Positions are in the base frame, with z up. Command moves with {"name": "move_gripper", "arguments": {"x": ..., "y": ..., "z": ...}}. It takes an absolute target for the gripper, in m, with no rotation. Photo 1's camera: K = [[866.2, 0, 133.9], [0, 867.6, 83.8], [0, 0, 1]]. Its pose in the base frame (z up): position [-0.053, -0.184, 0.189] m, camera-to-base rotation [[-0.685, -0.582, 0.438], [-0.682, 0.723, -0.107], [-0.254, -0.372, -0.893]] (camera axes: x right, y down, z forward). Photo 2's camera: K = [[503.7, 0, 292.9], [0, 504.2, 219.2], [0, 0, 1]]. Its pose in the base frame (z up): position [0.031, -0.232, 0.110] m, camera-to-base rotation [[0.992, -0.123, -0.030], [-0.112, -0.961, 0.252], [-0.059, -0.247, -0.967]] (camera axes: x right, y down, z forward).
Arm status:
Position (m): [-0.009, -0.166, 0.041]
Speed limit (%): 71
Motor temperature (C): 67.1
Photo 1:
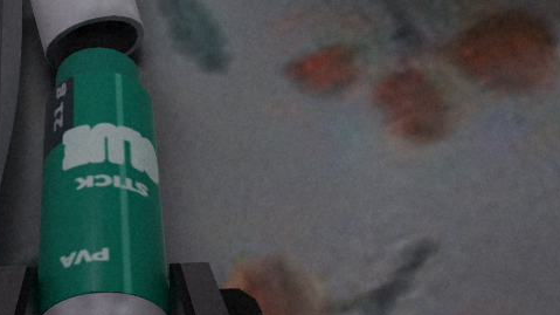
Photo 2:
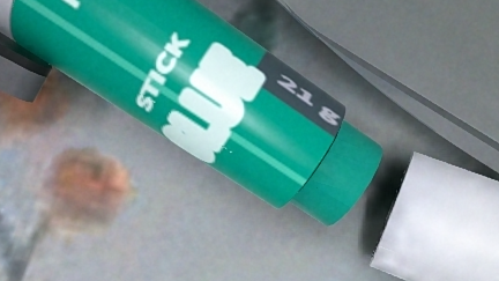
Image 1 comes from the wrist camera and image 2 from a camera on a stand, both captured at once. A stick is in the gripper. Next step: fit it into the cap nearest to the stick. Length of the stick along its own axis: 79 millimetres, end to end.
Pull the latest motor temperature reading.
67.1 C
